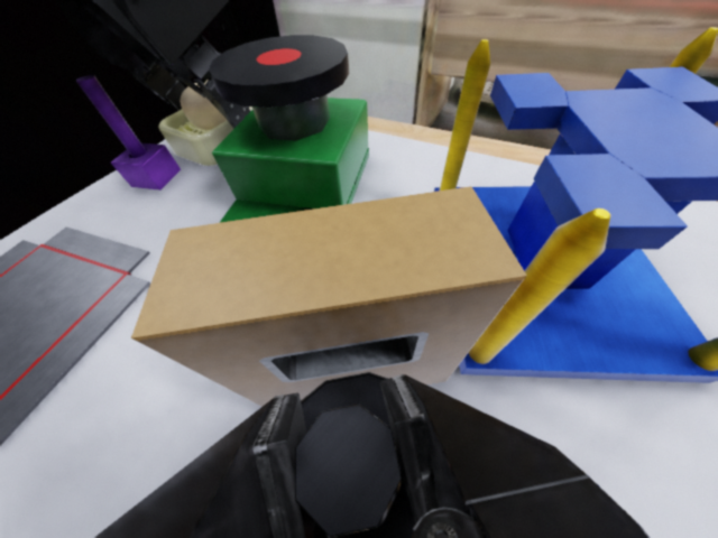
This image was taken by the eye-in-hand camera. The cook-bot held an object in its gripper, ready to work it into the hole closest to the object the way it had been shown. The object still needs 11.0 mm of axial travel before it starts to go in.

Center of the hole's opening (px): [348, 360]
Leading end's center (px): [351, 388]
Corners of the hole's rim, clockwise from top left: [268, 359], [419, 334], [411, 360], [291, 381]
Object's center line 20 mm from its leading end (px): [359, 449]
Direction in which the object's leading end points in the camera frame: [-0.15, -0.73, 0.67]
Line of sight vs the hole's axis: 72°
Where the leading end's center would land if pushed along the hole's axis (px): [348, 360]
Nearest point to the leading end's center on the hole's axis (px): [352, 388]
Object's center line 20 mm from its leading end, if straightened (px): [359, 449]
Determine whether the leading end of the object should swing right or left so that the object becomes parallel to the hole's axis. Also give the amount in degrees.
Right, 1°
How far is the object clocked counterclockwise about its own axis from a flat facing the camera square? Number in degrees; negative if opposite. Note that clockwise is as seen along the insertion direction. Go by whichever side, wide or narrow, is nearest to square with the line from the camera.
4
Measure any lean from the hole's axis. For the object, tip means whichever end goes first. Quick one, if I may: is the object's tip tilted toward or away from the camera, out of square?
Away
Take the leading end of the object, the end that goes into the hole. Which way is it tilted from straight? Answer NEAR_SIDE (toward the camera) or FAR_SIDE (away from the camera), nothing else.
FAR_SIDE
